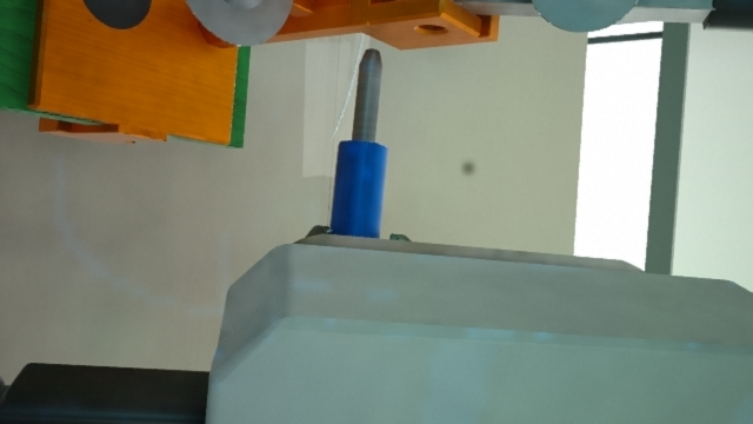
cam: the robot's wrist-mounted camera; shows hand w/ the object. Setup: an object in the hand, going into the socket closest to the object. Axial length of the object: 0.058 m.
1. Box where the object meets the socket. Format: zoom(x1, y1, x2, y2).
zoom(240, 0, 480, 240)
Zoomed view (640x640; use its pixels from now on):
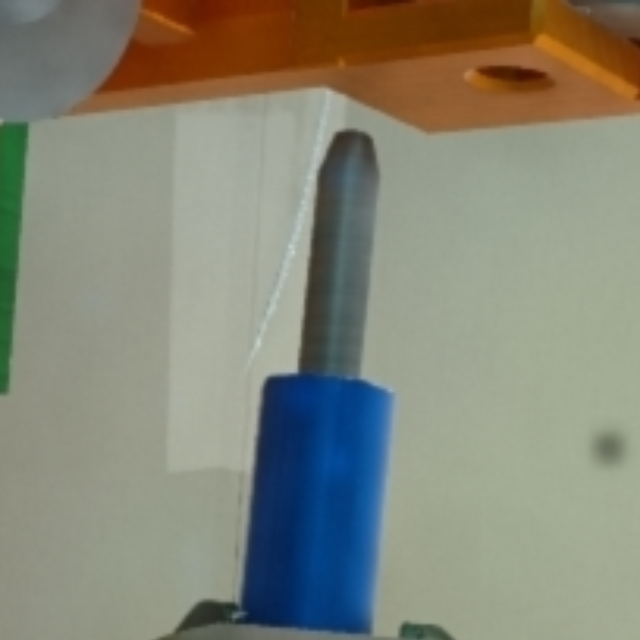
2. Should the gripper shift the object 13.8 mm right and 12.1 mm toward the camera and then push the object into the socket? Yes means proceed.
No. Swing the object's back end 6 degrees away from the camera, pivoting on its leading end. Then make that move, and guide it straight in.
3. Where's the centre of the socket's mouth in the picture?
[510, 78]
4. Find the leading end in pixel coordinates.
[353, 134]
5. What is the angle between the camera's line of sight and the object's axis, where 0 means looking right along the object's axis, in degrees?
71 degrees
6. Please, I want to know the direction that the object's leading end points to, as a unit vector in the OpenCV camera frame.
[0.10, -0.99, 0.11]
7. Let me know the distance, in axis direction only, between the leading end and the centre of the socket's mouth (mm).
3.4 mm
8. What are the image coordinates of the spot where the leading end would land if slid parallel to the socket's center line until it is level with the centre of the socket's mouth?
[356, 99]
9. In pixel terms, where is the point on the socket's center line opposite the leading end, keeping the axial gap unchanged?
[507, 116]
